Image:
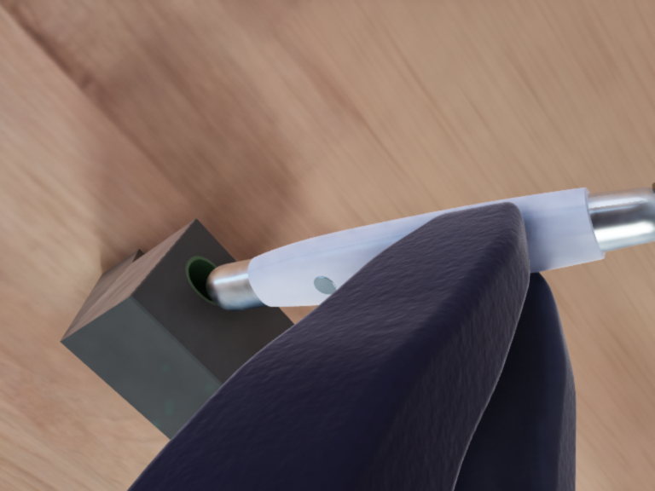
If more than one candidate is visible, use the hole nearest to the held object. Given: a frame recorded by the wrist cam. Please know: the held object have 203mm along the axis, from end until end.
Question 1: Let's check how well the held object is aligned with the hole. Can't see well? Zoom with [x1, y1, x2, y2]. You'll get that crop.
[150, 160, 380, 390]
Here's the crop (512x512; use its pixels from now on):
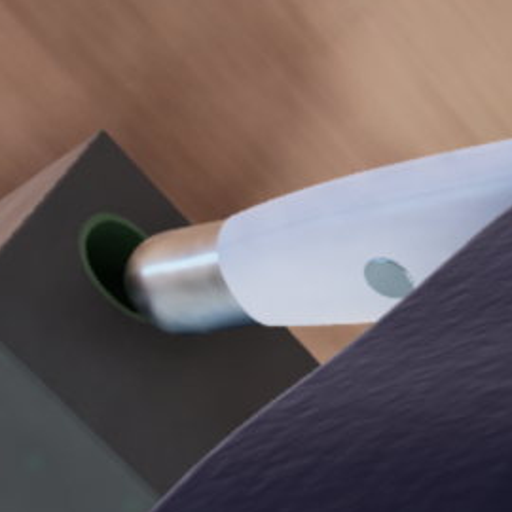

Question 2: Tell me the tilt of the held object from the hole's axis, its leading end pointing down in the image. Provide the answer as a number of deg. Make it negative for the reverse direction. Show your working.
Leading end at (138, 291)
30 mm back along its center line: (346, 250)
If it were straight, that would be at (325, 183)
The difference has a component of 68.5 px down in the image
At about 9.69 px/mm, that's 68.5 / 9.69 = 7.1 mm
Its back end leans asin(7.1 / 30) = 14° that way, so its leading end points up in the image
Answer: -14

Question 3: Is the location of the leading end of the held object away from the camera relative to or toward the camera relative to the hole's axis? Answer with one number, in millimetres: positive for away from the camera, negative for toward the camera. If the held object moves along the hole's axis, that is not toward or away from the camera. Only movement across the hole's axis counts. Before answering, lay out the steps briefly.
Leading end at (138, 291), hole at (129, 268)
Gap along the axis ≈ 7.6 mm
Pushed straight in, it lands at (97, 315)
Its miss has a component of 51.1 px toward the camera
Scale that way ≈ 5.89 px/mm
Offset = 51.1 / 5.89 = 8.7 mm
Answer: -8.7

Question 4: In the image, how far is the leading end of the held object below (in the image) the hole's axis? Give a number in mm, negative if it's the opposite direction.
2.9

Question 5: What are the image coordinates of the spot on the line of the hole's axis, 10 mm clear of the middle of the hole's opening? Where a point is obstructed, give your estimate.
(182, 237)

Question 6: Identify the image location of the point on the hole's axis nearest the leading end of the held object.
(169, 244)
